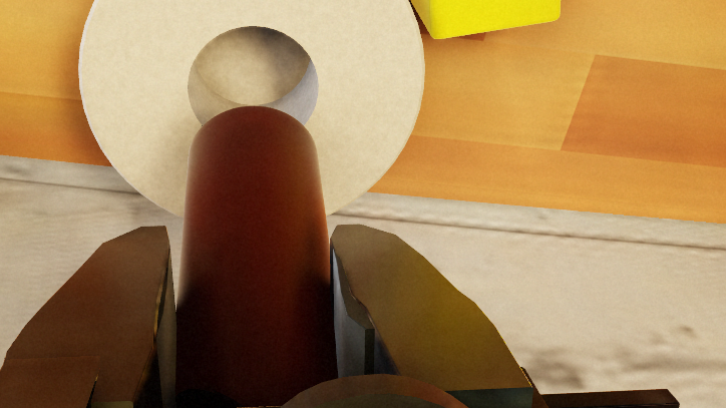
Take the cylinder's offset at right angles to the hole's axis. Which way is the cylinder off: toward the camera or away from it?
Away from the camera, 7 mm.
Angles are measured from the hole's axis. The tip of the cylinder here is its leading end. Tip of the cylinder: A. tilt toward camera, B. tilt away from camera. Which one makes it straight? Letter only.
B
